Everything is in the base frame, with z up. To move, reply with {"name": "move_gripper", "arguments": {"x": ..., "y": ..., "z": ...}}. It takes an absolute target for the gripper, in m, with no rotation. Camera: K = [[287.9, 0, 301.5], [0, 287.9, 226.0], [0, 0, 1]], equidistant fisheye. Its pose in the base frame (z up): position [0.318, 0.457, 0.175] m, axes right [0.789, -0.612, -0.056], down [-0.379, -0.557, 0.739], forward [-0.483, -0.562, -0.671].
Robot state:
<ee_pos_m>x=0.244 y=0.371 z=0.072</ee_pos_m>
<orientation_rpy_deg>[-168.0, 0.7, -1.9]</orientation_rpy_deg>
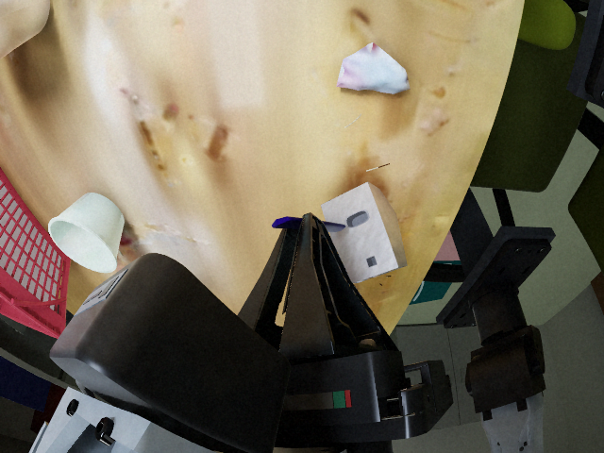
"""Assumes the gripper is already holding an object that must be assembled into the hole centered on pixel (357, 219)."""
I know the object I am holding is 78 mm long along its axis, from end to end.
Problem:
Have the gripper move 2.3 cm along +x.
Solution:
{"name": "move_gripper", "arguments": {"x": 0.267, "y": 0.371, "z": 0.072}}

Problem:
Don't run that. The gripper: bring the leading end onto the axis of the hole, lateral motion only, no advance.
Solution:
{"name": "move_gripper", "arguments": {"x": 0.256, "y": 0.373, "z": 0.069}}
